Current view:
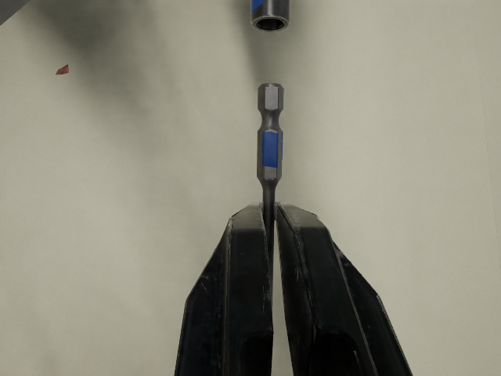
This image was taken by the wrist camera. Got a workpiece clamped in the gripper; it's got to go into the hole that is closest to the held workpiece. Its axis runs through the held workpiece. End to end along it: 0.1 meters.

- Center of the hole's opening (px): (270, 24)
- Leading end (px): (271, 84)
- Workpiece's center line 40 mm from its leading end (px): (268, 226)
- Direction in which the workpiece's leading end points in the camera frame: [0.01, -0.99, -0.16]
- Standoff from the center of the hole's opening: 15 mm
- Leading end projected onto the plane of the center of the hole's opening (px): (271, 28)
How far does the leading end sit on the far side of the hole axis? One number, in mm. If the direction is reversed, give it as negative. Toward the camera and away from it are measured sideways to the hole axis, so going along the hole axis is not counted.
3
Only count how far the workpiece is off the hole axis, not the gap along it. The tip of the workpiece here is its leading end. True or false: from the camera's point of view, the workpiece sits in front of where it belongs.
False
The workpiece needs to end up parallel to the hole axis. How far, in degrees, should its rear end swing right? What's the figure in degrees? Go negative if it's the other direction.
0
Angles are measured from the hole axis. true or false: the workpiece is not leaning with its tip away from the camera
true
